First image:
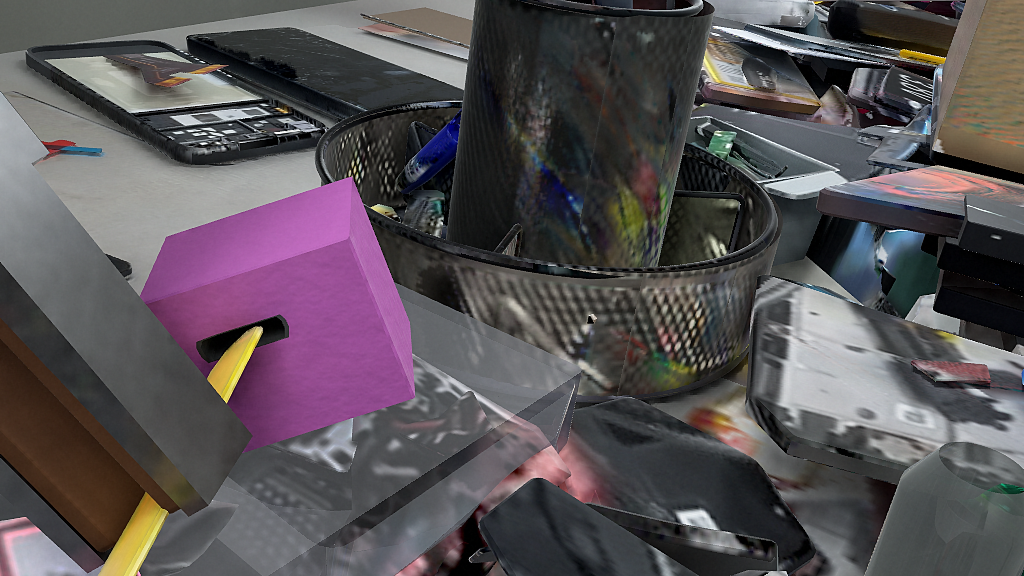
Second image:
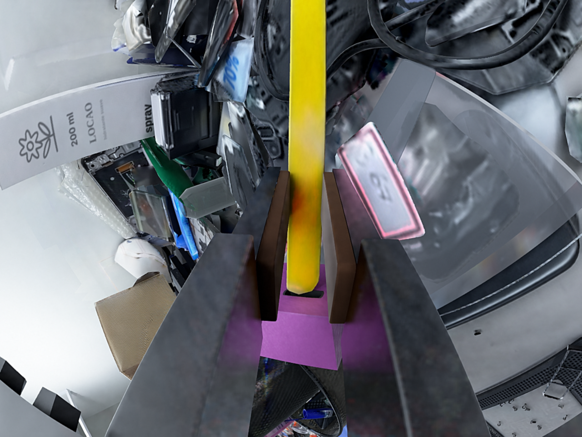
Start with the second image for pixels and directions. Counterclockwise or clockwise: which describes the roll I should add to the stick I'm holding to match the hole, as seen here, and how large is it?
Clockwise, 26.5°.
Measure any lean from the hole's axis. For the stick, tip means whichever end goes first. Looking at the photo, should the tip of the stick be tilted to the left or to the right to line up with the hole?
To the right.
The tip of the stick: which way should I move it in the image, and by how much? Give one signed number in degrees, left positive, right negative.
-10.4°
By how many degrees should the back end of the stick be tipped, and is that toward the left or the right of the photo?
10.4°, toward the left.
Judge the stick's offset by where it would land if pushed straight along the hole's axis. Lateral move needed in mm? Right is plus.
1 mm
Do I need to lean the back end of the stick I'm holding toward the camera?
No.
